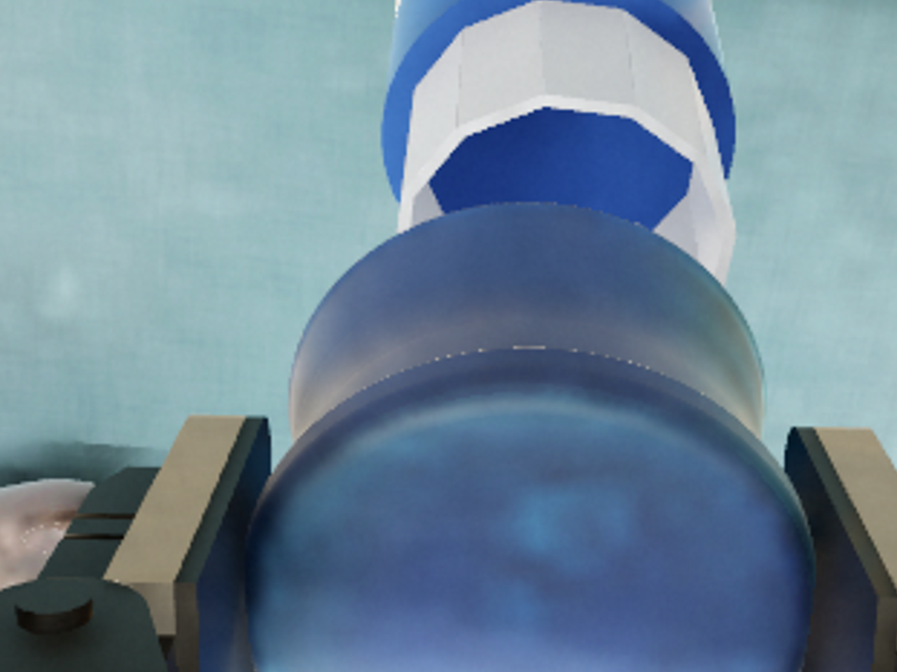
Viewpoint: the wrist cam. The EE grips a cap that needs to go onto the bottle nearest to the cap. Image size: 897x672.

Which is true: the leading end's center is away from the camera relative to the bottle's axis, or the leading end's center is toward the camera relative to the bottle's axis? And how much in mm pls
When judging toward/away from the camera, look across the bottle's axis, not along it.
1.5 mm toward
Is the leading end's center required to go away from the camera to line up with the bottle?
yes
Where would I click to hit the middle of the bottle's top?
(562, 252)
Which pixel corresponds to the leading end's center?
(526, 410)
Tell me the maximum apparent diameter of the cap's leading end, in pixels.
476
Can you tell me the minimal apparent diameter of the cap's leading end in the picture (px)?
394
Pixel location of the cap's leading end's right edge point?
(765, 404)
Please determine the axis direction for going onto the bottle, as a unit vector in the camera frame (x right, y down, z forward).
[0.02, -0.54, 0.84]
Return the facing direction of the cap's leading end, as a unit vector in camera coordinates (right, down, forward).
[0.02, -0.53, 0.85]
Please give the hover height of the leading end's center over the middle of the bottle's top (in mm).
34.1
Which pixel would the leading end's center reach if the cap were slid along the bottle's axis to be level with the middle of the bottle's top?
(525, 242)
